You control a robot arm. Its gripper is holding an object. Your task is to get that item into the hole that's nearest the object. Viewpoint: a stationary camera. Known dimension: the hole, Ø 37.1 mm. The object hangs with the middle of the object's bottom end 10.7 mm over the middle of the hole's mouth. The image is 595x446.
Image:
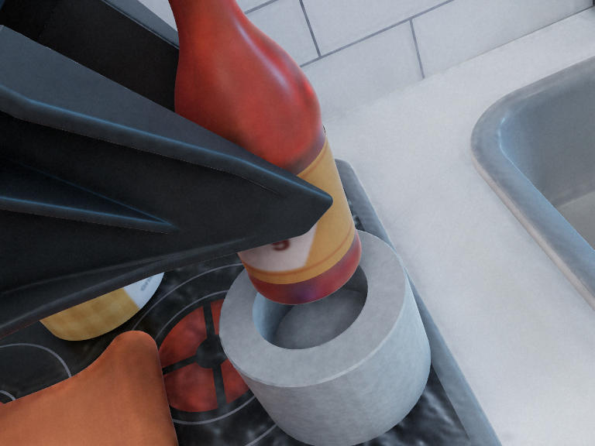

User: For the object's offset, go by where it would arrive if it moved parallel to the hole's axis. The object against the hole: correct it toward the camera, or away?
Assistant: toward the camera
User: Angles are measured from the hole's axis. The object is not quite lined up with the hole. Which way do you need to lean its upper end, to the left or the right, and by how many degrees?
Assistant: To the left, 3°
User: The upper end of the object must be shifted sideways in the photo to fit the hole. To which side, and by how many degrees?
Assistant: Left, 3°
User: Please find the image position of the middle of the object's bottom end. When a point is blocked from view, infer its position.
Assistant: (307, 263)
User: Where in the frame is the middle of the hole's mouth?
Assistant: (309, 297)
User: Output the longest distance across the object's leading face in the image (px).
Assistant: 113
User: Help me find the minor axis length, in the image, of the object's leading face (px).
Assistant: 78
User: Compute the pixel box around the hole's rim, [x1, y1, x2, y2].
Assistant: [252, 252, 367, 349]
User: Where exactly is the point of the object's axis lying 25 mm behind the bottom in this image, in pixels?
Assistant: (282, 201)
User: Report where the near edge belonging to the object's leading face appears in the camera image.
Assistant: (326, 300)
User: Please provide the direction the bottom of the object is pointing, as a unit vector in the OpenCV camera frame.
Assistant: [0.28, 0.71, 0.64]
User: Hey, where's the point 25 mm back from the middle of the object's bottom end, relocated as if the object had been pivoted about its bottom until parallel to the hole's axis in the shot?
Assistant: (278, 203)
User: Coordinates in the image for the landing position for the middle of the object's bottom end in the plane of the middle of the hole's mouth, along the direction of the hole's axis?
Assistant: (318, 285)
